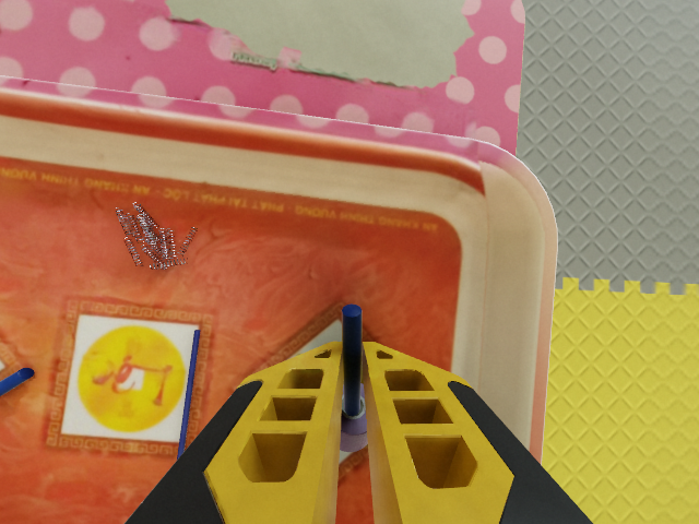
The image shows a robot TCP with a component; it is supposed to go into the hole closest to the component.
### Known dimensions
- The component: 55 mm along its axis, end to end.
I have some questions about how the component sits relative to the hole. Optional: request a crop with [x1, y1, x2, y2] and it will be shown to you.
[290, 350, 400, 460]
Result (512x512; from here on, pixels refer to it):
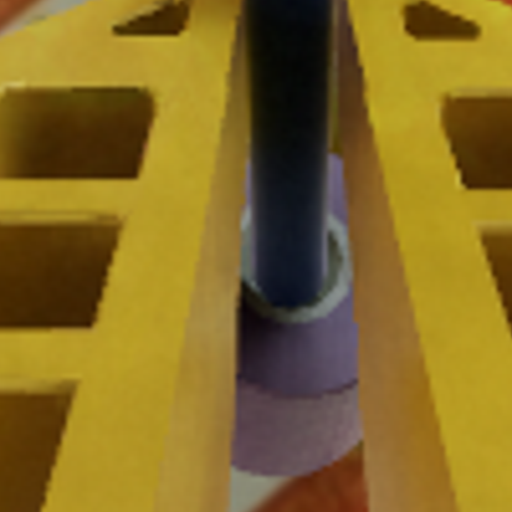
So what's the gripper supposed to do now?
Tilt the component's tail end 7° to the right, pivoting on its leading end. Move the component 2.5 mm further from the camera. Then push it straight in.
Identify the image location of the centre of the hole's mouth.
[289, 255]
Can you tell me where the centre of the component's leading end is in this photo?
[289, 271]
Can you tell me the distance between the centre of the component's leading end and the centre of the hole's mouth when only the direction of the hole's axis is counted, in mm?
1.6
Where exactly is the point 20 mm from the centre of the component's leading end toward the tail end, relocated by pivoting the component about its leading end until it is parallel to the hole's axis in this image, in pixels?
[320, 134]
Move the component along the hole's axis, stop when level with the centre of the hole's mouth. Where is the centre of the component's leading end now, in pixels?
[287, 281]
